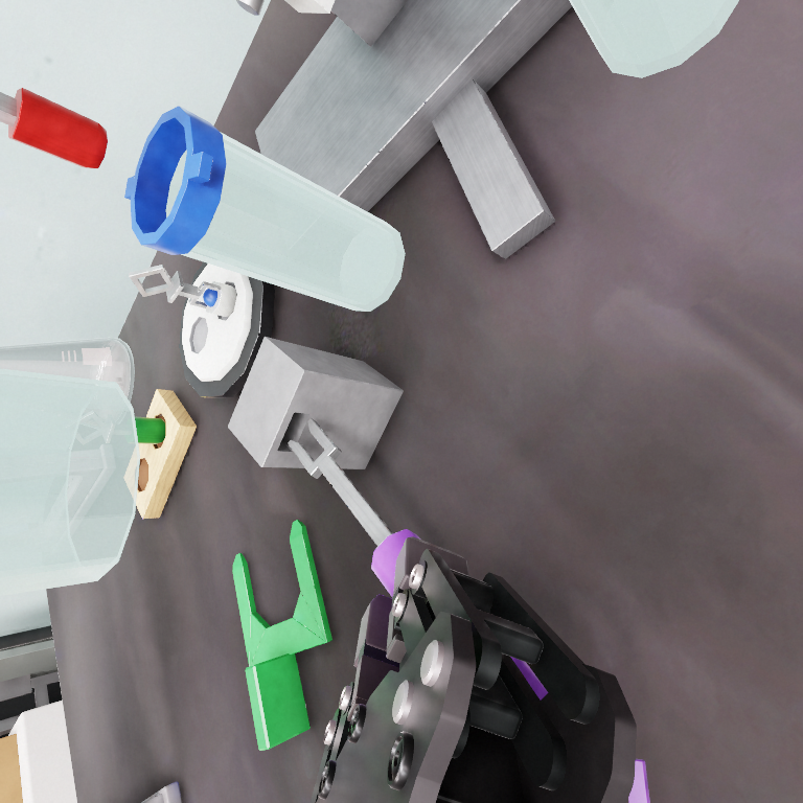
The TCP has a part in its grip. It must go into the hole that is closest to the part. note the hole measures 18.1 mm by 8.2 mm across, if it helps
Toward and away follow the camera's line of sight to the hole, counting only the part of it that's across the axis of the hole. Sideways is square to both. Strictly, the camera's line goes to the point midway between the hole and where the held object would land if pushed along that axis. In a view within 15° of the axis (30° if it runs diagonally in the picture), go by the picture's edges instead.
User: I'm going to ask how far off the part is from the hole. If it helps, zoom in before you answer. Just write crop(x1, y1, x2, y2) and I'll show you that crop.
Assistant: crop(240, 380, 380, 520)
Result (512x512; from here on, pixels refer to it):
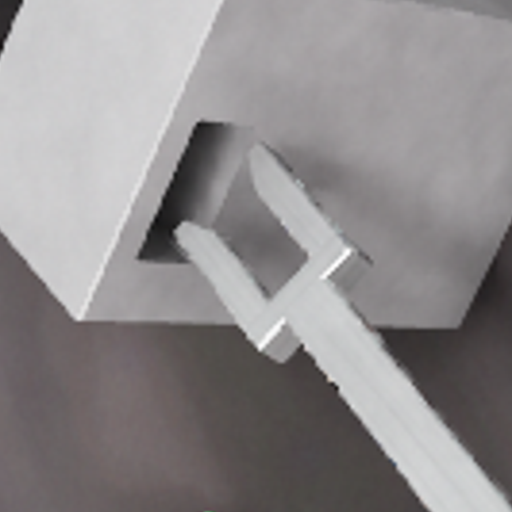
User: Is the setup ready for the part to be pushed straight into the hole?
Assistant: Not yet. Tilt the part's tail end 5° right and 5° away from the camera, pivoting on its leading end. Twist it 22° counterclockwise, as seen from its tail end. Move the part 2.4 mm left. Then push it straight in.
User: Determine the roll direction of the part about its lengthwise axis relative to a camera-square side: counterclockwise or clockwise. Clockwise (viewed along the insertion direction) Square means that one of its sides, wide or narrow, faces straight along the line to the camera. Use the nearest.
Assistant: counterclockwise
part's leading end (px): (227, 193)
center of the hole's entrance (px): (196, 193)
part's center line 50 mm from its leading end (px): (452, 479)
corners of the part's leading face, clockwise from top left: (258, 138), (282, 155), (195, 247), (171, 232)
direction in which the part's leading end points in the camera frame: [-0.55, -0.48, 0.68]
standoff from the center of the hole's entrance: 3.2 mm
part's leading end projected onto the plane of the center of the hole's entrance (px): (212, 178)
